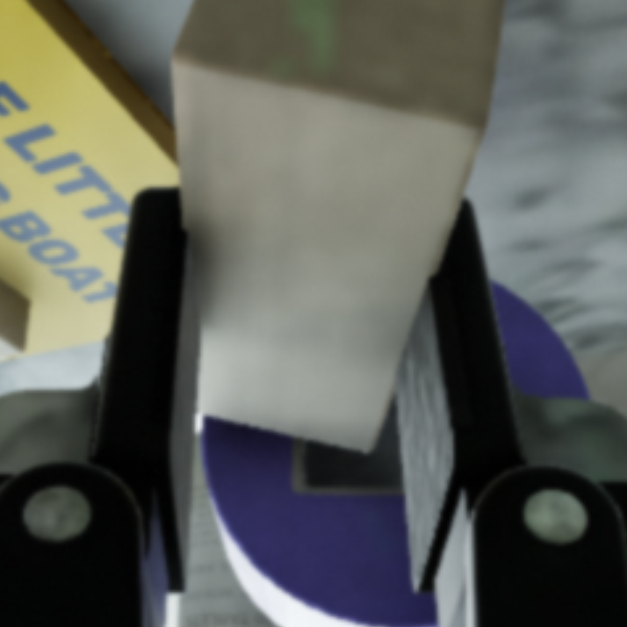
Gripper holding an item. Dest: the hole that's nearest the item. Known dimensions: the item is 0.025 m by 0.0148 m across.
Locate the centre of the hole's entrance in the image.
(402, 429)

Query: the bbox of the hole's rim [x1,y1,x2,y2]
[302, 371, 501, 488]

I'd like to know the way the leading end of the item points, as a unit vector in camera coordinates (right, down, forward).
[-0.05, 0.50, 0.87]

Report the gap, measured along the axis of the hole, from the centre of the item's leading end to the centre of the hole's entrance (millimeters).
1.6

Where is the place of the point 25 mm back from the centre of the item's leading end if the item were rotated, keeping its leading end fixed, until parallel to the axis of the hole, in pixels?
(294, 307)

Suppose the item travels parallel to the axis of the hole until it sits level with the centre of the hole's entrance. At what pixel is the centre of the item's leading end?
(295, 391)

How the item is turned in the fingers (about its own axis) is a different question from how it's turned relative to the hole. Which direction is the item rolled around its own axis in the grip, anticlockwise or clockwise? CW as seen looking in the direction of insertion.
Clockwise

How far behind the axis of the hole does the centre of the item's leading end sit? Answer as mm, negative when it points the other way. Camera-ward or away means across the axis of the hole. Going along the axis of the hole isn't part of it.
3.8

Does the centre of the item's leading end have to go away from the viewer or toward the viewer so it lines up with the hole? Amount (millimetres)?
3.8 mm toward

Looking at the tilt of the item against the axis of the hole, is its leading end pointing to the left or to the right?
Left

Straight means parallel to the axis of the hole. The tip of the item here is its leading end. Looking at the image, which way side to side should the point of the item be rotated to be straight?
Right

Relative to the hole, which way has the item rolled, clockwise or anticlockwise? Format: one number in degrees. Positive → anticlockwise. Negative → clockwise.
-12

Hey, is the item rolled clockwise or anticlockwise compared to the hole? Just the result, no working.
Clockwise

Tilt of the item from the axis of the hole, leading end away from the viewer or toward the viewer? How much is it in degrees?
1° toward

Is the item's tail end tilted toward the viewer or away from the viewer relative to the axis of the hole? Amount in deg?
1° away
